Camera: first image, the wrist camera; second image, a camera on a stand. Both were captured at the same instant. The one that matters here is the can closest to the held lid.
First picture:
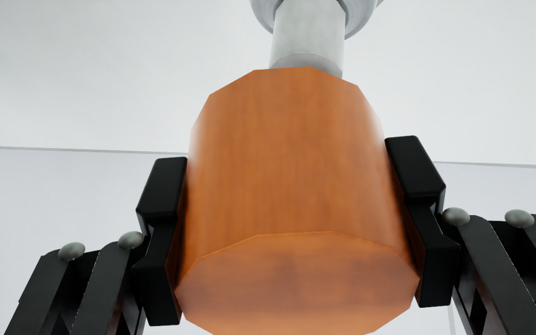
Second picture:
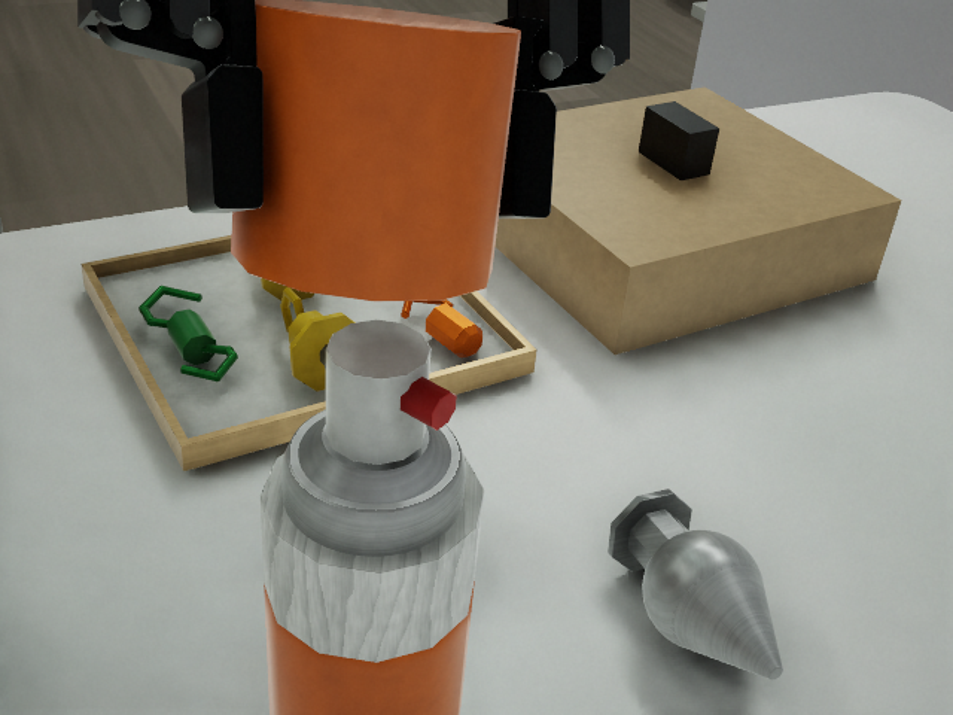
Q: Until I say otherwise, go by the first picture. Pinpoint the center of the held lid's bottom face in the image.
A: (285, 141)
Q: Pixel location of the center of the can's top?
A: (305, 77)
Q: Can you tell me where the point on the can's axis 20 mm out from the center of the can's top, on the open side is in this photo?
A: (299, 147)
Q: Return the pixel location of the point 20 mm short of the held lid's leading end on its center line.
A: (290, 210)
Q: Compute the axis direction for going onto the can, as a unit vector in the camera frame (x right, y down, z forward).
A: [0.10, -0.88, 0.46]
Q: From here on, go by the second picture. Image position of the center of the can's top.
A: (378, 347)
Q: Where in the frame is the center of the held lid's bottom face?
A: (364, 263)
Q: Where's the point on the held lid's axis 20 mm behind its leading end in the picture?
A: (374, 143)
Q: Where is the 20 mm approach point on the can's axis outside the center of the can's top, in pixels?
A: (382, 249)
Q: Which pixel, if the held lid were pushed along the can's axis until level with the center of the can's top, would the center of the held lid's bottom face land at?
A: (362, 352)
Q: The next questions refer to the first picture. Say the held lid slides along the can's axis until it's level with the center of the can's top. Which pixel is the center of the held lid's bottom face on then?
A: (291, 78)
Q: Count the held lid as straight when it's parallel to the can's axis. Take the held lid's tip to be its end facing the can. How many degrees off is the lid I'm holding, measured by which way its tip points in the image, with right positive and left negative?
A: -7.2°
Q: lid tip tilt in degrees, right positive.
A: -7.2
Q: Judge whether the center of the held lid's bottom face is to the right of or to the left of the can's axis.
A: Left
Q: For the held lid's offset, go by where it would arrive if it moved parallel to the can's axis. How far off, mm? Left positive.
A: 3.3 mm
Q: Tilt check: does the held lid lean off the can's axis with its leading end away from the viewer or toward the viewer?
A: Away
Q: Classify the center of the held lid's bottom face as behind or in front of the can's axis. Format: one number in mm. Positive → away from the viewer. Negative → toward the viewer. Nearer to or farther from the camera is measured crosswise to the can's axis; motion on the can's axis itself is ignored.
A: 0.8
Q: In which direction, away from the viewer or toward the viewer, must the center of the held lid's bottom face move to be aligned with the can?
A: Toward
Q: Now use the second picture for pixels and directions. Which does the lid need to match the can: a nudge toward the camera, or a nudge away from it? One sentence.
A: It needs a nudge away from the camera.
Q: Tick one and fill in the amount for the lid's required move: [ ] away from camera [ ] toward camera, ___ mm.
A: Away from camera, 1.7 mm
